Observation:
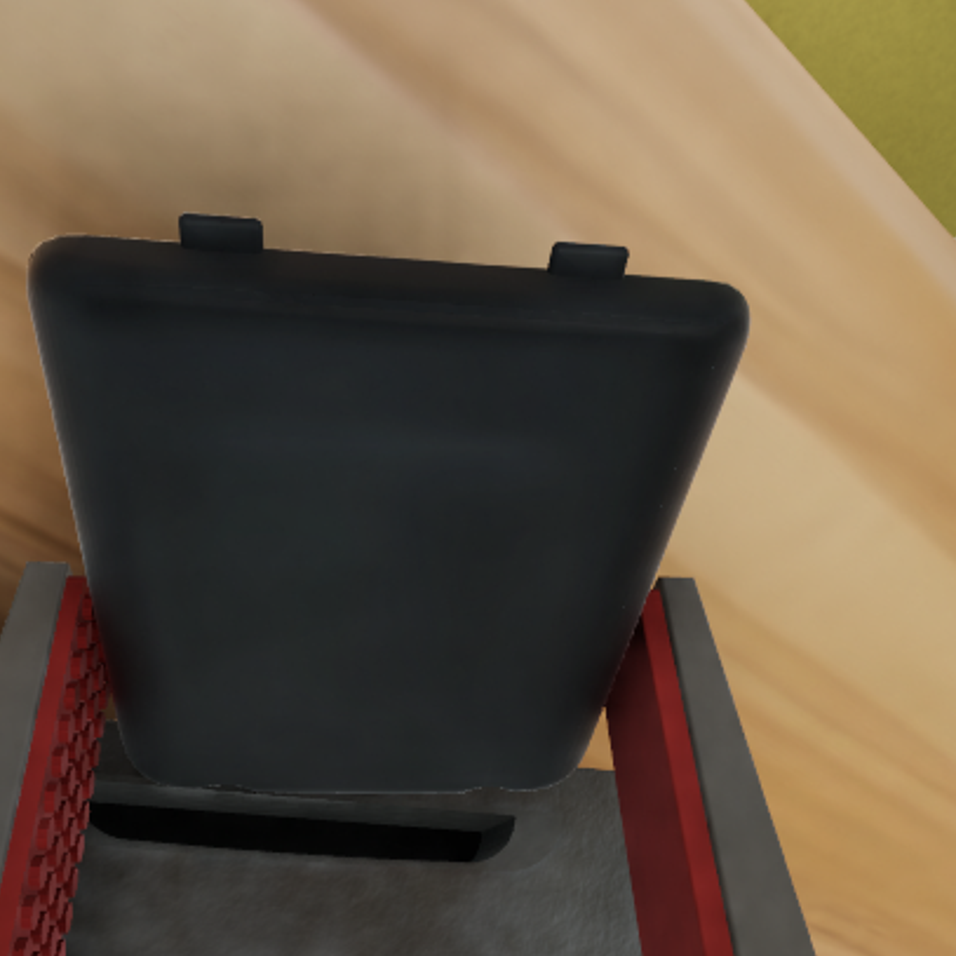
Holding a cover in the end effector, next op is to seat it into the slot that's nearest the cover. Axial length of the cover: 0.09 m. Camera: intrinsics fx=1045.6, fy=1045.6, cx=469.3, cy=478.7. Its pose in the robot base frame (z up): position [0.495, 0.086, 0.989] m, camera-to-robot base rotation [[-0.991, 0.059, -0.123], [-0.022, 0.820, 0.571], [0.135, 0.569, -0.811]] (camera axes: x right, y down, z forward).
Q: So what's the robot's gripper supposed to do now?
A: Tilt the cover's back end 14 degrees right and 15 degrees down in the image, pivoting on its leading end. Shift the cover 0.0046 m left and 0.0054 m down in the image. Then guide it straight in.
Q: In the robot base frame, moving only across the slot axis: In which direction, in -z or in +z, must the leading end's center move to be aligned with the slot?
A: +z
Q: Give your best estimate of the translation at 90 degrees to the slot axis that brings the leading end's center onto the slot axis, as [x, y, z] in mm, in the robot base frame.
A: [4.9, 0.9, 4.9]
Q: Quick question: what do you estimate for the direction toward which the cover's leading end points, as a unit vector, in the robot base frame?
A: [0.08, 0.98, -0.19]
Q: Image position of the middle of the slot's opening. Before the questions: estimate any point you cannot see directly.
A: (309, 826)
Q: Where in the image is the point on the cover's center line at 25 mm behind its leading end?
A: (368, 681)
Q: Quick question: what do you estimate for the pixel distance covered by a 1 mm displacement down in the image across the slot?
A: 7.0
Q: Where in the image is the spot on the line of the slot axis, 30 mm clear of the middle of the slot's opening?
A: (366, 781)
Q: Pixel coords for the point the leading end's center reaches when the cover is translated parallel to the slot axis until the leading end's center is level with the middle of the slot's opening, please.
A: (341, 792)
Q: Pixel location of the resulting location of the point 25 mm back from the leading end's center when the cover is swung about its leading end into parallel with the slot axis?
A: (413, 733)
